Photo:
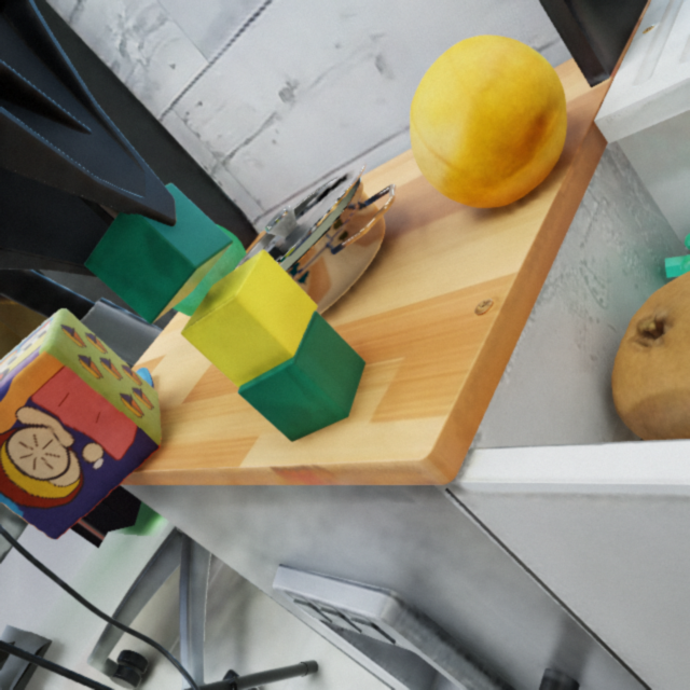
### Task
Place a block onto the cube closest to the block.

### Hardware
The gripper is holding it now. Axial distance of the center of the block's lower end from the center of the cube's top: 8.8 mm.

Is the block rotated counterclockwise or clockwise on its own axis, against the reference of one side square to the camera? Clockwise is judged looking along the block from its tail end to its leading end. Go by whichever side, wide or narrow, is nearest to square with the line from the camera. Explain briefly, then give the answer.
Across its leading end, its midline runs from [171, 308] to [216, 254]
Square to the camera, that would run from [163, 313] to [223, 251]
So it's rolled about 35° clockwise
Answer: clockwise
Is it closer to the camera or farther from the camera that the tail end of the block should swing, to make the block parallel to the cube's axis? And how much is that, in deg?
closer, 15°
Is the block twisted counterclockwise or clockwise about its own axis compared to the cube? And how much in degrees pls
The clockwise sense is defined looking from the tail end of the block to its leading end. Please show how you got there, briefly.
Across its leading end, its midline runs from [171, 308] to [216, 254]
Matched to the cube, that would run from [174, 306] to [213, 256]
So it's rolled about 9° counterclockwise
Answer: counterclockwise, 9°
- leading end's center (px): [193, 282]
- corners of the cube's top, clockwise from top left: [211, 284], [264, 246], [233, 296], [178, 334]
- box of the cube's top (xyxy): [178, 246, 264, 334]
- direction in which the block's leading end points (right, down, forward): [0.72, 0.68, 0.12]
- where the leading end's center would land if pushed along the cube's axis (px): [212, 300]
